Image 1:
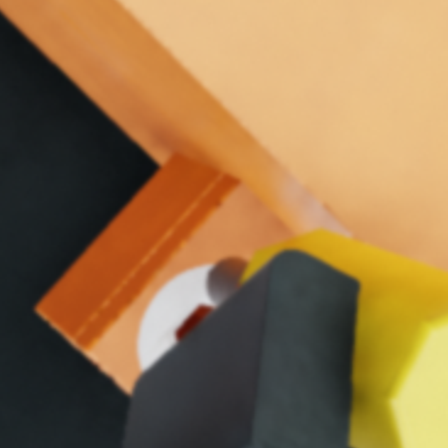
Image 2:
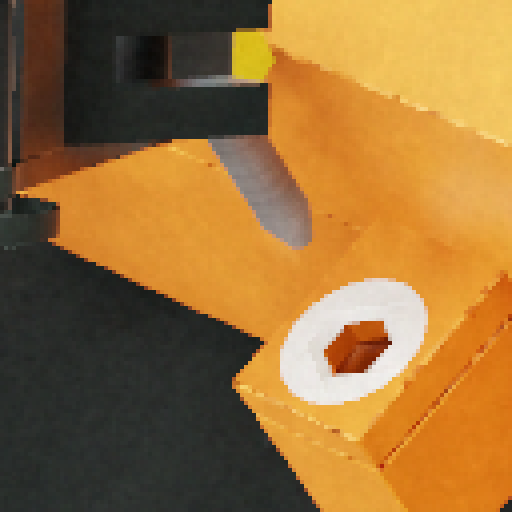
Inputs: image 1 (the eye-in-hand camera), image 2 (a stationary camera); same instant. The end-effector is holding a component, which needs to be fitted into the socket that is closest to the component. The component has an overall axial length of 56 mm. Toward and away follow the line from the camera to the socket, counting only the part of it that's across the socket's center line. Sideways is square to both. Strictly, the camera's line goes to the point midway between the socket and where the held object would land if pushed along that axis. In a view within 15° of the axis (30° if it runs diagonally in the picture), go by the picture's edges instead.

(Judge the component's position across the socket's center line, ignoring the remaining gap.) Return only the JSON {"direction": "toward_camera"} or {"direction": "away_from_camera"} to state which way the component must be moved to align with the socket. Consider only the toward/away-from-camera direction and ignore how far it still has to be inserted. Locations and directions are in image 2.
{"direction": "toward_camera"}
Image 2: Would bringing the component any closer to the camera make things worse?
No
